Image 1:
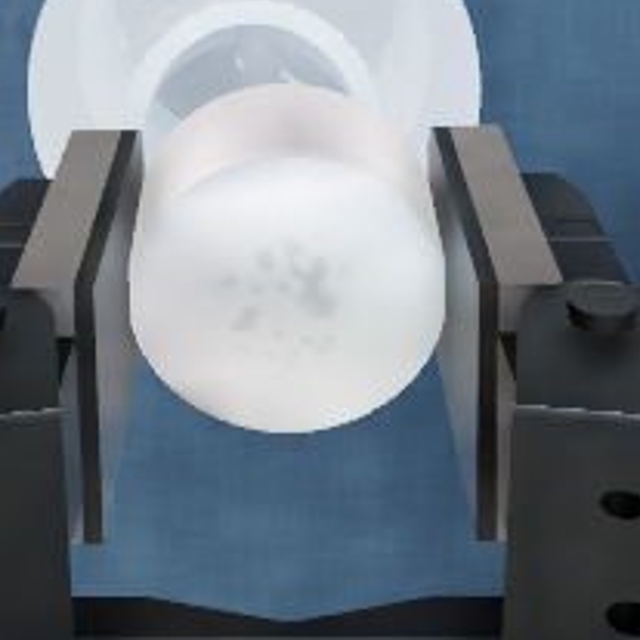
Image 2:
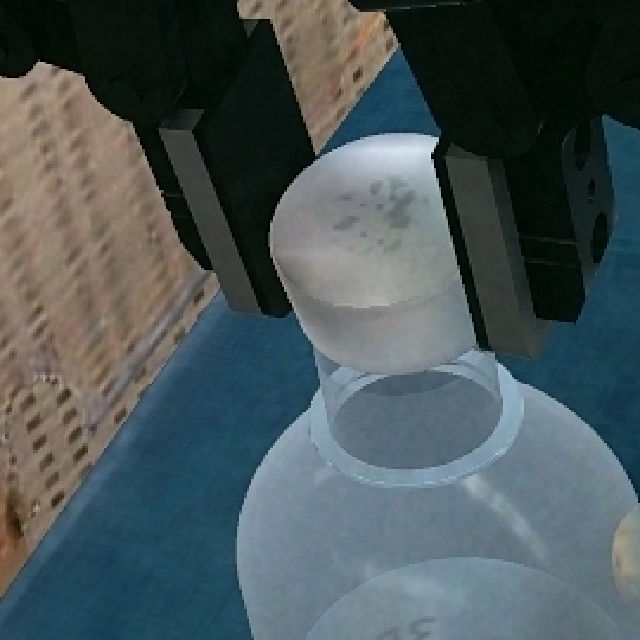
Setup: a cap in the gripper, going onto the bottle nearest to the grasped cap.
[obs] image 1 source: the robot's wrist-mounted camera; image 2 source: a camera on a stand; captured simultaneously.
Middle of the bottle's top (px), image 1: (252, 129)
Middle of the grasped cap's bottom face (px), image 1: (285, 217)
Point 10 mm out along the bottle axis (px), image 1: (251, 147)
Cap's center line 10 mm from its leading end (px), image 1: (286, 271)
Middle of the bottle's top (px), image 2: (413, 409)
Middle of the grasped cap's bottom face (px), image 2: (404, 284)
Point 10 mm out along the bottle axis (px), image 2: (404, 356)
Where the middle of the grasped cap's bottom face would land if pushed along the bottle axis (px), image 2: (427, 429)
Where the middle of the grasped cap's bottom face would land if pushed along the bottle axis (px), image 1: (282, 157)

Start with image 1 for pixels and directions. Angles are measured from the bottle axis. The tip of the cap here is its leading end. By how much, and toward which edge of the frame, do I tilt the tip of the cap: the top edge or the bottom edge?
15° toward the bottom edge

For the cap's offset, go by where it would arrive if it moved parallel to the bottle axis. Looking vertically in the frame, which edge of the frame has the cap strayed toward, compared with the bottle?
The bottom edge

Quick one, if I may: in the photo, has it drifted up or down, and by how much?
Down, 3.4 mm

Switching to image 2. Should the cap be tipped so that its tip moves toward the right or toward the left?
Its tip should move toward the left.

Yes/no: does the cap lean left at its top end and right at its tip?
yes

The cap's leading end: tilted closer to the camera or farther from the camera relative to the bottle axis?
Farther

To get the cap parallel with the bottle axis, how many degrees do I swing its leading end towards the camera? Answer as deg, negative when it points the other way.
+13
